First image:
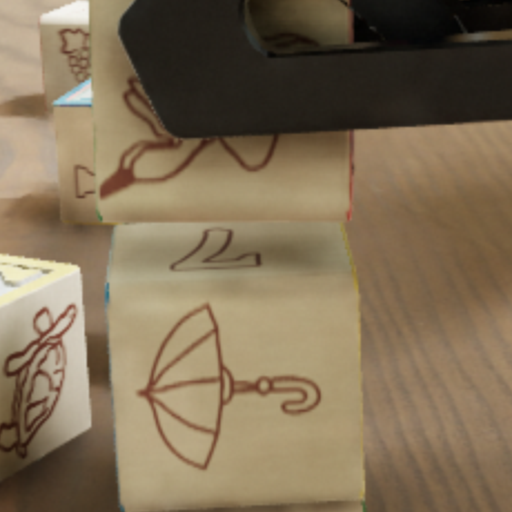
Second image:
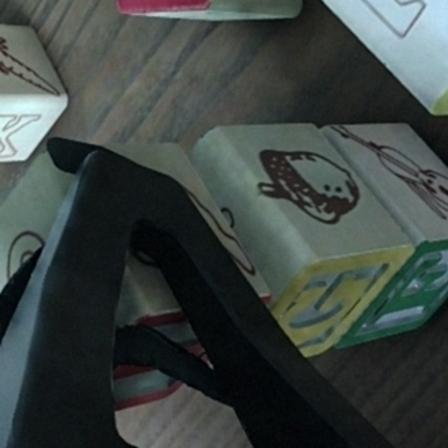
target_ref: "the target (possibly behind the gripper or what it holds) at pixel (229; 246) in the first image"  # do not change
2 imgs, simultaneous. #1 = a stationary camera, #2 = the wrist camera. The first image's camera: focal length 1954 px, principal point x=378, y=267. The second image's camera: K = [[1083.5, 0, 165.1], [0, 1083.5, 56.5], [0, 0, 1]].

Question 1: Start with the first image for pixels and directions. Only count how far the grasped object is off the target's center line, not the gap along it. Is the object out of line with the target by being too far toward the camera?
Yes
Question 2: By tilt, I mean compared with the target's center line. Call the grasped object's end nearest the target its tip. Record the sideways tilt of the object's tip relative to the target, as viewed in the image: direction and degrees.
Left, 2°
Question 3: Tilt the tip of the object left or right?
Right
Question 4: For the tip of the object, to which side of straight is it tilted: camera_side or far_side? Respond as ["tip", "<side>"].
["tip", "camera_side"]
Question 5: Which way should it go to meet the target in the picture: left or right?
Left
